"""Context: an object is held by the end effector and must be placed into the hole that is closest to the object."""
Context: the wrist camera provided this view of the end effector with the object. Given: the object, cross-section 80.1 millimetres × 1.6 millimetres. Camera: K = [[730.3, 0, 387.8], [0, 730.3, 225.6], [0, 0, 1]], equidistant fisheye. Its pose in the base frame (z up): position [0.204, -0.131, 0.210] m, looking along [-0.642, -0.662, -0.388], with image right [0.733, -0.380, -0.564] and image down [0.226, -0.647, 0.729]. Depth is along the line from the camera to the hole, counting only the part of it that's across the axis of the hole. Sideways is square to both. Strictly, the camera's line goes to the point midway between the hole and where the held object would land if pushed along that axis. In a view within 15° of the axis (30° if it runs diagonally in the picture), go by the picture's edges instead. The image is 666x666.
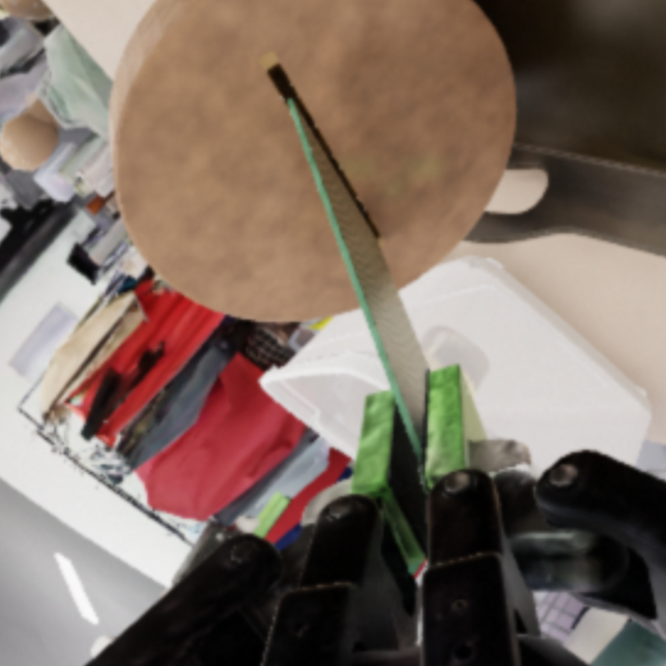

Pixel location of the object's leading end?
(337, 178)
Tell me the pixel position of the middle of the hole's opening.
(328, 161)
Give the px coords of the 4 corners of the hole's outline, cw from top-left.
(265, 70), (279, 62), (381, 236), (370, 242)
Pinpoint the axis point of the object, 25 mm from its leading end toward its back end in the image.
(358, 232)
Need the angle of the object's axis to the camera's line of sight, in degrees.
47
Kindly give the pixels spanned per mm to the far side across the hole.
2.4
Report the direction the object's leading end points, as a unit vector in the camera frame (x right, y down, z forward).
[-0.31, -0.72, 0.62]
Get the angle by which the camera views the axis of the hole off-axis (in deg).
35
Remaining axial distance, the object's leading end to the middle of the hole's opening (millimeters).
7.0 mm
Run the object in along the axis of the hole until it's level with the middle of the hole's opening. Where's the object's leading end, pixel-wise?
(331, 168)
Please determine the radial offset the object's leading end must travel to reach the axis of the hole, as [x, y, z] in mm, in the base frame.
[0.3, 2.9, -0.5]
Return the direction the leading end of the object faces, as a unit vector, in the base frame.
[-0.79, 0.17, -0.59]
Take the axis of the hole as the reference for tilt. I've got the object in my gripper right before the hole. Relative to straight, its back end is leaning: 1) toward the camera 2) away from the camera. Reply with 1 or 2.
2
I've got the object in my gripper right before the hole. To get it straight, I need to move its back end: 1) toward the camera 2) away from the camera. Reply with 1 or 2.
1
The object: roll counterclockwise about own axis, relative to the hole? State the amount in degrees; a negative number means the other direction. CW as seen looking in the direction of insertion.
-1
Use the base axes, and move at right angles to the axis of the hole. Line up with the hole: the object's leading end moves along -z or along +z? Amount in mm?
0.5 mm -z
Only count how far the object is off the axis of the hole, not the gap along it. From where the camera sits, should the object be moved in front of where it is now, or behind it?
in front
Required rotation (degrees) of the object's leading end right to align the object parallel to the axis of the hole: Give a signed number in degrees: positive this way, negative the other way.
-7
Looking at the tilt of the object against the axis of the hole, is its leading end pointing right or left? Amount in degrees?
7 deg right
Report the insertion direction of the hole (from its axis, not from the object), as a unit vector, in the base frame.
[-0.87, 0.00, -0.50]
